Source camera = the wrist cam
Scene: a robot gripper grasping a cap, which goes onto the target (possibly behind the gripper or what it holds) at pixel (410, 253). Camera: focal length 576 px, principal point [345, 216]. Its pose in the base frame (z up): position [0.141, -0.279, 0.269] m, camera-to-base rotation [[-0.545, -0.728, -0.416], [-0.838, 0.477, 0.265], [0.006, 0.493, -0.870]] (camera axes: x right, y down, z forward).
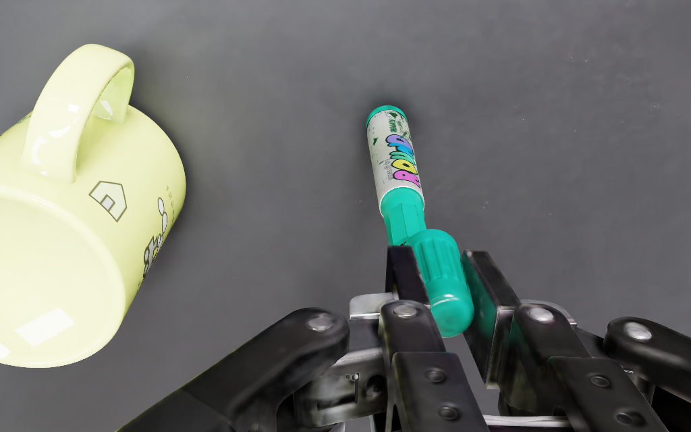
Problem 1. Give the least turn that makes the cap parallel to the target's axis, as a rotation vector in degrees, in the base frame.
[-1, -2, 0]
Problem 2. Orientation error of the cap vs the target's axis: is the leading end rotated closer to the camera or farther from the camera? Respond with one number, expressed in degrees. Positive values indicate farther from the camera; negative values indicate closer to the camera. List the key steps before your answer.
Leading end at [429, 253]
30 mm back along its center line: [444, 312]
If it were straight, that would be at [444, 316]
The difference has a component of 4.0 px closer to the camera
At about 2.99 px/mm, that's 4.0 / 2.99 = 1.3 mm
Its rear end leans asin(1.3 / 30) = 2° that way, so its leading end points farther from the camera
So: 2
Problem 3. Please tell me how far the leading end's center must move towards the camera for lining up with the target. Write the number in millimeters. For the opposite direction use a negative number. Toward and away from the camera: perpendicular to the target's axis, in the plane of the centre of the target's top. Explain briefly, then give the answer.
Leading end at [429, 253], target at [410, 253]
Gap along the axis ≈ 4.6 mm
Pushed straight on, it lands at [427, 245]
Its miss has a component of 4.6 px closer to the camera
Scale that way ≈ 2.66 px/mm
Offset = 4.6 / 2.66 = 1.7 mm
So: -1.7
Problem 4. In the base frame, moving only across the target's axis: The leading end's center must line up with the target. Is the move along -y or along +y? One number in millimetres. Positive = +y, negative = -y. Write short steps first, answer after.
Move right ≈ -5.6 mm, along [-0.33, -0.94, 0.00]
Move farther from the camera ≈ 1.7 mm, along [-0.94, 0.33, 0.00]
y: -5.6 × -0.94 + 1.7 × 0.33 = 5.8 mm
So: 5.8
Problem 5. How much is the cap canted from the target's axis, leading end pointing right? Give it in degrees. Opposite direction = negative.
-1
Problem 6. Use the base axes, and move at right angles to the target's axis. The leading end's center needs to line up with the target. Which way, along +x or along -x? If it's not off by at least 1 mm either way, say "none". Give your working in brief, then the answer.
Move right ≈ -5.6 mm, along [-0.33, -0.94, 0.00]
Move farther from the camera ≈ 1.7 mm, along [-0.94, 0.33, 0.00]
x: -5.6 × -0.33 + 1.7 × -0.94 = 0.2 mm
So: none
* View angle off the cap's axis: 32 degrees
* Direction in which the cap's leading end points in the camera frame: [0.00, -0.45, 0.89]
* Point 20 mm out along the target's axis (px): [418, 292]
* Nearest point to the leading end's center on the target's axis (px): [412, 261]
